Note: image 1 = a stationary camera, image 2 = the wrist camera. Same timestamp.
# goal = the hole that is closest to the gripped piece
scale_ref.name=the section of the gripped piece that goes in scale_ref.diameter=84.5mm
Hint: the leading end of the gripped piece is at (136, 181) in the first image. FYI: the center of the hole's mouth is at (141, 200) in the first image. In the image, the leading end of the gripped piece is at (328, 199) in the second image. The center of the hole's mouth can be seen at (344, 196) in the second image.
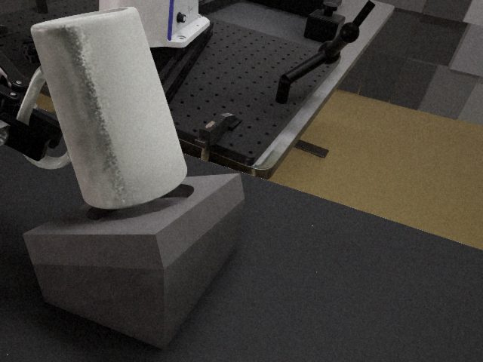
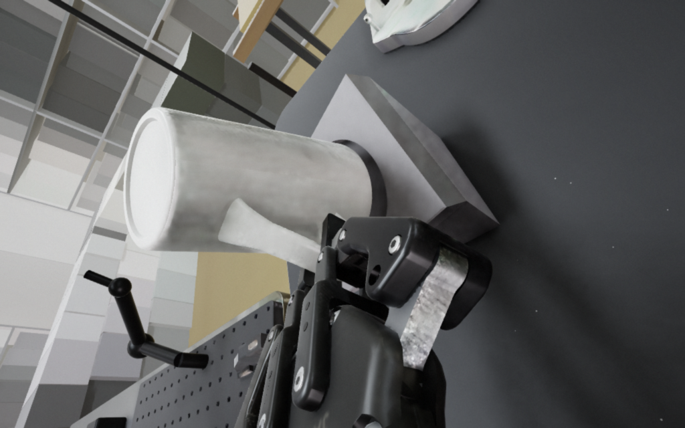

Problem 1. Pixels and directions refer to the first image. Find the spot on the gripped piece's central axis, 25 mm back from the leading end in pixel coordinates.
(127, 153)
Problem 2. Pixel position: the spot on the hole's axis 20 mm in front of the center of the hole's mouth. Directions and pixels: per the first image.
(135, 177)
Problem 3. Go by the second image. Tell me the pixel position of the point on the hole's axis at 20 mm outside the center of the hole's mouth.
(324, 199)
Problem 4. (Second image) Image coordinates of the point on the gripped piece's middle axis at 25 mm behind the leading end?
(303, 196)
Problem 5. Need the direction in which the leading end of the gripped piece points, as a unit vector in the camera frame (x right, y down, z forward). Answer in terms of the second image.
[0.67, 0.05, 0.74]
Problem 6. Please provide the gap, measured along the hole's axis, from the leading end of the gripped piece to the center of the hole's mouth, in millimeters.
17
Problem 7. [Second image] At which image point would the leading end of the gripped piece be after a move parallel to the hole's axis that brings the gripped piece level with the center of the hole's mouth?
(344, 195)
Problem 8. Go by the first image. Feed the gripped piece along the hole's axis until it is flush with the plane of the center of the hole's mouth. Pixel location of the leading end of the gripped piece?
(141, 200)
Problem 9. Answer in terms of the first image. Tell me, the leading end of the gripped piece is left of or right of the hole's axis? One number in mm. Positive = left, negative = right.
0
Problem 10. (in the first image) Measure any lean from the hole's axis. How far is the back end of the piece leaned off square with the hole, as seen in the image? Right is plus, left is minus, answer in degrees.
-3°
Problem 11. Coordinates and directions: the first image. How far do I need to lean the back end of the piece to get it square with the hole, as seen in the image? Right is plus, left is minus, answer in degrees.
3°
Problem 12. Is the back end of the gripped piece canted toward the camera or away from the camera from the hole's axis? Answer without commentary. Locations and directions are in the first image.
toward
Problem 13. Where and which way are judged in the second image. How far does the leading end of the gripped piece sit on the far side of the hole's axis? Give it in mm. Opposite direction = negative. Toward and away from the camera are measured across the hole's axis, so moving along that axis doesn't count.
0
